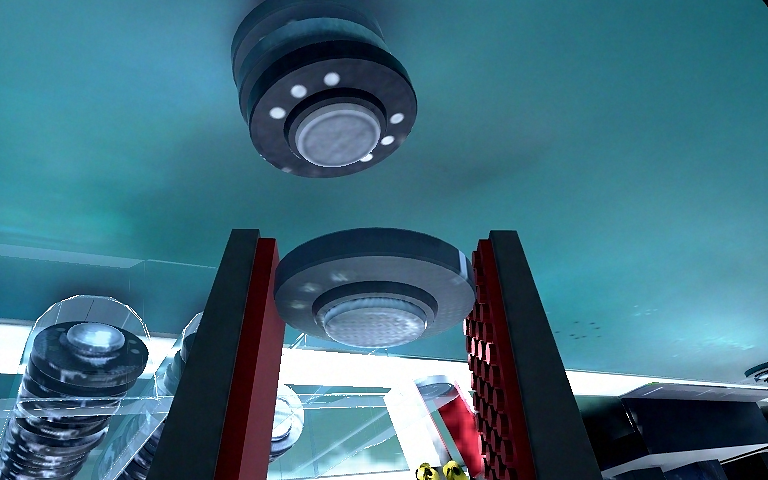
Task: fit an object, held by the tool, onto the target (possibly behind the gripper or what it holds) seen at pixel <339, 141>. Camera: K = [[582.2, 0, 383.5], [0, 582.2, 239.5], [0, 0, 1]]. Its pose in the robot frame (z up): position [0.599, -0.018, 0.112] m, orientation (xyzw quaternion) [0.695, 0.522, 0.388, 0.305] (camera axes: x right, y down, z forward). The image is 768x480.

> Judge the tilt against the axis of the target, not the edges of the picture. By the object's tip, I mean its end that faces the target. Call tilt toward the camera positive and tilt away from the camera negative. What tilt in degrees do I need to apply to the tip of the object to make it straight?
+2°
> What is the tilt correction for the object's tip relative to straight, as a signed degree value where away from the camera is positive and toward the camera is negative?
-2°
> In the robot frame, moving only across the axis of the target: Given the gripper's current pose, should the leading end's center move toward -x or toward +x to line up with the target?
-x
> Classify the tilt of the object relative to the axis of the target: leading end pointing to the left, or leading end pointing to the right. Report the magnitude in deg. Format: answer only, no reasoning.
11 degrees right
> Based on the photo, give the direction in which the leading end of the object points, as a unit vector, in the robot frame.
[0.04, 0.19, -0.98]
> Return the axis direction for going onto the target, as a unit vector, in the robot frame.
[0.00, 0.00, -1.00]
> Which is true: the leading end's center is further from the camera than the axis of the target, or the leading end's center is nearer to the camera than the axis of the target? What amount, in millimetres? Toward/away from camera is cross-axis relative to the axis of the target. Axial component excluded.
1.9 mm further
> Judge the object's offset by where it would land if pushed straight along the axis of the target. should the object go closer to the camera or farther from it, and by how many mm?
closer to the camera, 1.9 mm
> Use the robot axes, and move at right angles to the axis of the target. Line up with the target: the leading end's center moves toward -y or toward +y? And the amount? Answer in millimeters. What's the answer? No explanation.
0.1 mm +y
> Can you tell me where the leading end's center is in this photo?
(374, 281)
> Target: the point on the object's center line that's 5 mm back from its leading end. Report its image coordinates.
(374, 305)
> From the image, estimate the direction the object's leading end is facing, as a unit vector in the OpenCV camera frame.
[-0.02, -0.84, 0.54]
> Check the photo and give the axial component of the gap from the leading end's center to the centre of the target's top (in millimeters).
32.8
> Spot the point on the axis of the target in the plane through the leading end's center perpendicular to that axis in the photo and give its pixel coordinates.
(373, 276)
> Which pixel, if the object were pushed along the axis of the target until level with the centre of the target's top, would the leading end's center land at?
(341, 147)
